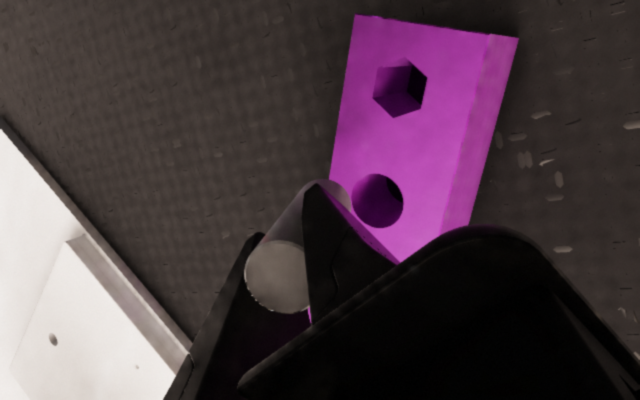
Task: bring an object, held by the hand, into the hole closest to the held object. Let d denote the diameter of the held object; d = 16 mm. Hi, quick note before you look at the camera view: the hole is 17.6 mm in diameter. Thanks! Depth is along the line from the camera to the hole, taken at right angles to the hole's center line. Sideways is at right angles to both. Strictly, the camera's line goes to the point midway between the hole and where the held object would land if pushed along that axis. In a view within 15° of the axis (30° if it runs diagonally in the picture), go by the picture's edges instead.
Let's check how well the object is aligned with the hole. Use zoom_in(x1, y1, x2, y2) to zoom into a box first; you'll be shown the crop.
zoom_in(80, 0, 470, 390)
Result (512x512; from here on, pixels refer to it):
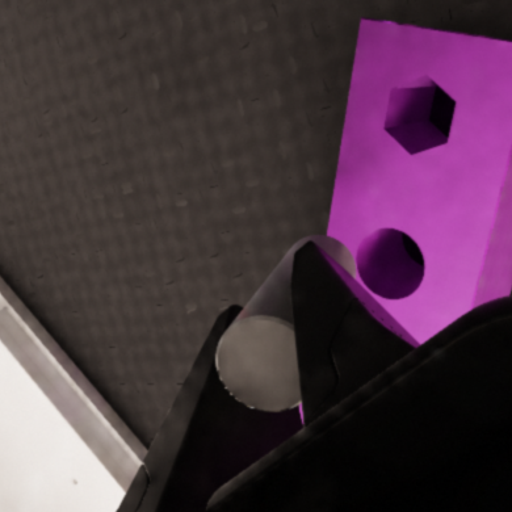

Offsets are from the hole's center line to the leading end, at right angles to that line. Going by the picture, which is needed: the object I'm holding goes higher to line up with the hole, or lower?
lower

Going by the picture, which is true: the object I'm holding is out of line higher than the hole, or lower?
higher

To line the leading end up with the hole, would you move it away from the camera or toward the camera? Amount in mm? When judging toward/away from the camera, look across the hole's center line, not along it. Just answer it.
6.3 mm toward

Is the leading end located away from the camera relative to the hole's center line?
Yes

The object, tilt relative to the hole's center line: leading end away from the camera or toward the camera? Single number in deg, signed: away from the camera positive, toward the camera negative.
16

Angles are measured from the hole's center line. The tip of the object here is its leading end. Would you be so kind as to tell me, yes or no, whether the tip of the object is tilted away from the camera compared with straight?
Yes
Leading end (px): (320,269)
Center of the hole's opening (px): (389,264)
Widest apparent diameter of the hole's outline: 74 px
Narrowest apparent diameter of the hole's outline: 65 px
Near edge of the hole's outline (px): (419,247)
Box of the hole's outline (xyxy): [356, 227, 424, 299]
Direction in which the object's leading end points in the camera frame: [0.18, -0.29, 0.94]
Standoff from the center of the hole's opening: 17.6 mm
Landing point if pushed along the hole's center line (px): (355,251)
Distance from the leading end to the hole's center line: 9.3 mm
